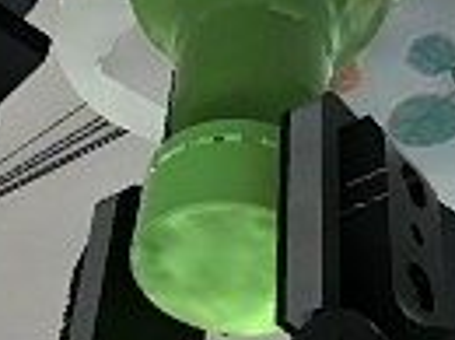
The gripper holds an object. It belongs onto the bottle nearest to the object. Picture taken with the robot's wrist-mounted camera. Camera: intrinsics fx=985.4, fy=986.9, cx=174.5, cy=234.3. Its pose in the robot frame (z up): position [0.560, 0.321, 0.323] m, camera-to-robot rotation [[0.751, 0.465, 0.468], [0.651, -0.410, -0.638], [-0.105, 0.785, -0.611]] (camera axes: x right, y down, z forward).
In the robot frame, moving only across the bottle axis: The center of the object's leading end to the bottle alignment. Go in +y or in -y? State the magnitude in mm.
+y, 1.5 mm
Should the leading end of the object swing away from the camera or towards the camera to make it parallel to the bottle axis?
towards
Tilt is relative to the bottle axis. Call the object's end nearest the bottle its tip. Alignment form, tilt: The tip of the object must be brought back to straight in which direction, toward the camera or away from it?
The tip must be brought back 3° toward the camera.
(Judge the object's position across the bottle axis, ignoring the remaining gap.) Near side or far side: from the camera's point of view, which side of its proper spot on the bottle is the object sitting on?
Far side
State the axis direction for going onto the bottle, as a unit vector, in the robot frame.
[0.00, 0.00, -1.00]
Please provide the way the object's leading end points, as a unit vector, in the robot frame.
[0.06, -0.01, -1.00]
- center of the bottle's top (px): (248, 127)
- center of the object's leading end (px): (243, 192)
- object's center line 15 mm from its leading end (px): (232, 267)
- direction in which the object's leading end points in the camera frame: [0.14, -0.75, 0.65]
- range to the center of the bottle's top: 15.8 cm
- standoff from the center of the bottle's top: 11.8 mm
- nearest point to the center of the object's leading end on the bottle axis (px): (243, 183)
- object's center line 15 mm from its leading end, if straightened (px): (236, 271)
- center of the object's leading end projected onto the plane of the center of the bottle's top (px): (247, 136)
